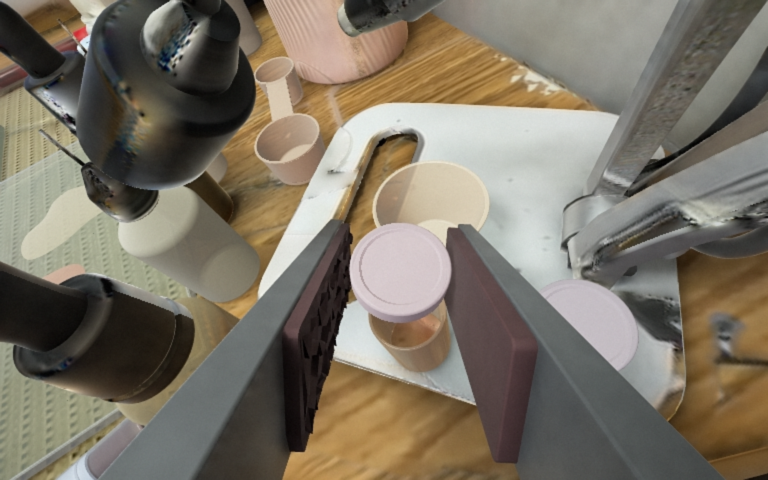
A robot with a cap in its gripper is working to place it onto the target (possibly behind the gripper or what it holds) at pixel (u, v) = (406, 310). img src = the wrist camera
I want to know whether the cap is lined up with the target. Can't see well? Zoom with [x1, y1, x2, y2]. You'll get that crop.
[310, 200, 480, 370]
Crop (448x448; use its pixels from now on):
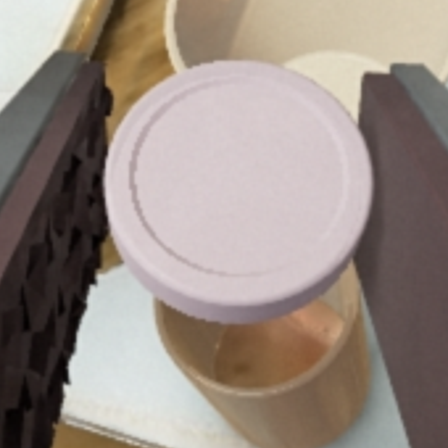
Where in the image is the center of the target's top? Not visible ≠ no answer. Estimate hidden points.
x=253, y=291
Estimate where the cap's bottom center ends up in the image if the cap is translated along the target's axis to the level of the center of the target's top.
x=257, y=254
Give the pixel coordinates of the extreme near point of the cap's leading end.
x=283, y=318
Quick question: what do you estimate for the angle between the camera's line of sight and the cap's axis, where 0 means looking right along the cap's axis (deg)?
23°
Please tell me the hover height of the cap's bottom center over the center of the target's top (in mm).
14.1 mm
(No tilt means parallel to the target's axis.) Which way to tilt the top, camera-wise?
Away from the camera.
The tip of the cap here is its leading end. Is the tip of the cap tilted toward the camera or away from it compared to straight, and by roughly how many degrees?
Away from the camera, 6°
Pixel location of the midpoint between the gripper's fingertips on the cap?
x=234, y=154
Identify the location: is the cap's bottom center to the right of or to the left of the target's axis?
right
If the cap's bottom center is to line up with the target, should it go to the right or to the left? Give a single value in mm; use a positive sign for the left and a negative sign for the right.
+1.8
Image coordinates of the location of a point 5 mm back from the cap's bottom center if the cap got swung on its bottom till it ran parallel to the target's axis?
x=227, y=173
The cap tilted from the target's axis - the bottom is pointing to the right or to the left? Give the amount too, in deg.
left, 10°
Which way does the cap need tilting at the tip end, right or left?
Right
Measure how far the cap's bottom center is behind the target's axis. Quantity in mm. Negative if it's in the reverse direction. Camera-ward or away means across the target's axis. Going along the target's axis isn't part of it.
+3.6
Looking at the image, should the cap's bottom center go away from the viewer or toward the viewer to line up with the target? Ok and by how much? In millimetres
toward, 3.6 mm
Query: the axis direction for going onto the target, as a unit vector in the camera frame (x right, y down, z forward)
[0.20, 0.50, 0.84]
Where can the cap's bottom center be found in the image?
x=236, y=197
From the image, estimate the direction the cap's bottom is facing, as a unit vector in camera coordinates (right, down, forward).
[0.00, 0.48, 0.88]
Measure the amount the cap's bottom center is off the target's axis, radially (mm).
4.0 mm
